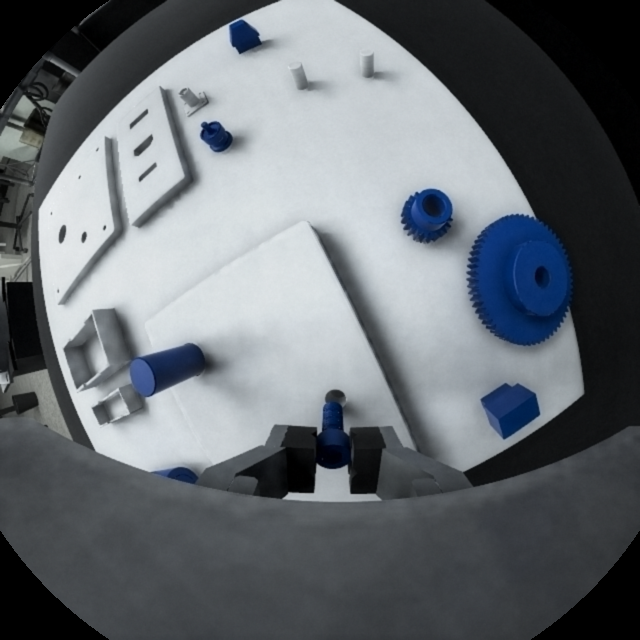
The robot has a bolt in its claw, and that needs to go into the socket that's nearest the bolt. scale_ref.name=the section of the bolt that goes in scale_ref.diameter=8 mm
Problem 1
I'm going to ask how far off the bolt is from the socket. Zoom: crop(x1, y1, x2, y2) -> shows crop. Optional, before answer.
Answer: crop(290, 360, 390, 460)
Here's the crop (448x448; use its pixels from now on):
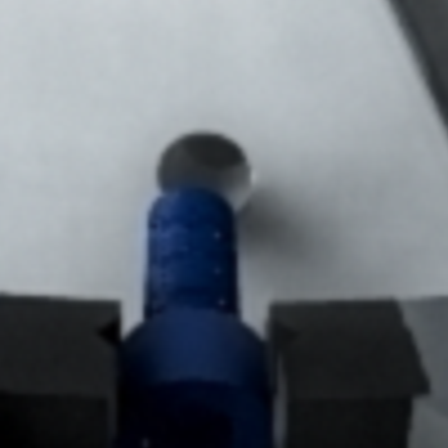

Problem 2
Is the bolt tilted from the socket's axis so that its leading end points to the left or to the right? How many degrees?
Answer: 10° left

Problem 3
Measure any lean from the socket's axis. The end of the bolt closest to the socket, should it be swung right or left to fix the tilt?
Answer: It should be swung right.

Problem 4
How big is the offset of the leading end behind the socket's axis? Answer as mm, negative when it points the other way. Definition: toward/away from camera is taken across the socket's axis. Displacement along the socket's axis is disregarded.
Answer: 3

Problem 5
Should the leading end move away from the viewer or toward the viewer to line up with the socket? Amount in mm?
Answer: 3 mm toward

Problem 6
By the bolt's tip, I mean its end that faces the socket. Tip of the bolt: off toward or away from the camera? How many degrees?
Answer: Toward, 10°

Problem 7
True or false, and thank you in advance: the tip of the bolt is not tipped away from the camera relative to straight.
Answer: True

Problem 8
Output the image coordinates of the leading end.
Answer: [191, 218]

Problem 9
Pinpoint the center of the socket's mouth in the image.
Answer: [205, 177]

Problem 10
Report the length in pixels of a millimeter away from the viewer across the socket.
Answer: 9.5

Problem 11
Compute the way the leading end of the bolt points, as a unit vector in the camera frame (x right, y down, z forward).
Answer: [0.04, -0.29, 0.96]

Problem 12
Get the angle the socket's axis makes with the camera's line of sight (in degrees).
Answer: 22

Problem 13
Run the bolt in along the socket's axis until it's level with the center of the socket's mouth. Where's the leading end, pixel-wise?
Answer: [197, 199]

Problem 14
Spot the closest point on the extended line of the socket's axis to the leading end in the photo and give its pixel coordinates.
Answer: [199, 195]
